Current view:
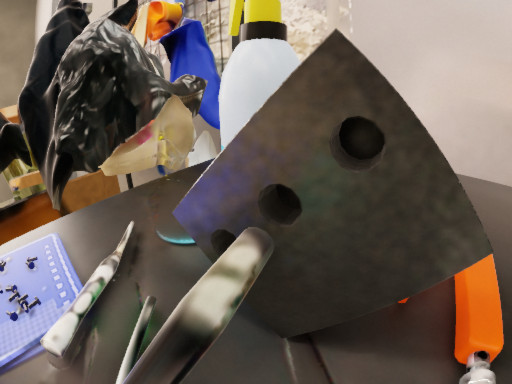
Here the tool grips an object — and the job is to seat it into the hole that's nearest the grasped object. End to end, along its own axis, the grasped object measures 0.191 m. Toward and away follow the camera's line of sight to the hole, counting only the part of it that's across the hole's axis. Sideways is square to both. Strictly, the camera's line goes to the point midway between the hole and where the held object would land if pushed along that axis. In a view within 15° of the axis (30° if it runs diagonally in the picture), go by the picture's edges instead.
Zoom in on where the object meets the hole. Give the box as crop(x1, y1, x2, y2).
crop(130, 130, 370, 370)
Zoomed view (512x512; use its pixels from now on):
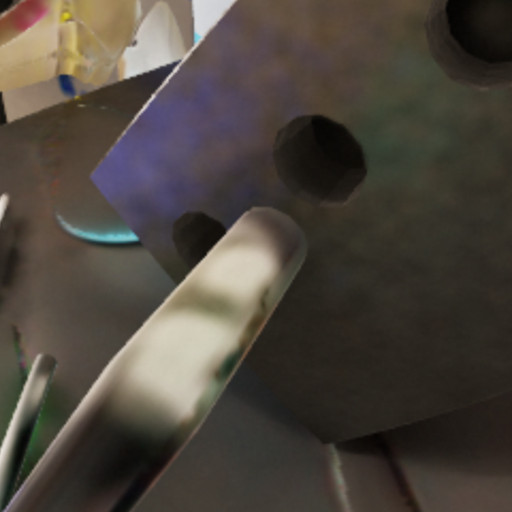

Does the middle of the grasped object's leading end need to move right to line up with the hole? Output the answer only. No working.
No

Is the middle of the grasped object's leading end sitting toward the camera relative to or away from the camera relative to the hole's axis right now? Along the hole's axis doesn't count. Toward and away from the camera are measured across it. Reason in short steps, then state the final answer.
Leading end at (273, 238), hole at (318, 162)
Gap along the axis ≈ 19.5 mm
Pushed straight in, it lands at (326, 181)
Its miss has a component of 7.7 px away from the camera
Scale that way ≈ 4.85 px/mm
Offset = 7.7 / 4.85 = 1.6 mm
Final answer: Away

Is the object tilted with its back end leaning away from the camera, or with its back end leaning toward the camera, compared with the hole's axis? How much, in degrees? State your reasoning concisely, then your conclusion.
If it were straight, the object would be seen about 43° from end-on
It's seen about 46° from end-on
Its back end leans 46 - 43 = 3° away from the camera, so its leading end points toward the camera
Final answer: 3° away

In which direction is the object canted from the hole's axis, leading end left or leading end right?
Left

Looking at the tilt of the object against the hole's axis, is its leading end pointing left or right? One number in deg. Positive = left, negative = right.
+4

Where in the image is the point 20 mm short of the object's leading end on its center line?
(199, 333)

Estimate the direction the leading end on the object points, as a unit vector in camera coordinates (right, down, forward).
[0.44, -0.43, 0.79]

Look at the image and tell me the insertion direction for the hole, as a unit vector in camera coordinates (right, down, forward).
[0.47, -0.35, 0.81]

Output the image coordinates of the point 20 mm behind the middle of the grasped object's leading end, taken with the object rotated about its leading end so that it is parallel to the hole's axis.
(193, 321)

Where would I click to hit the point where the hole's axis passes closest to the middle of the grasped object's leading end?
(263, 217)
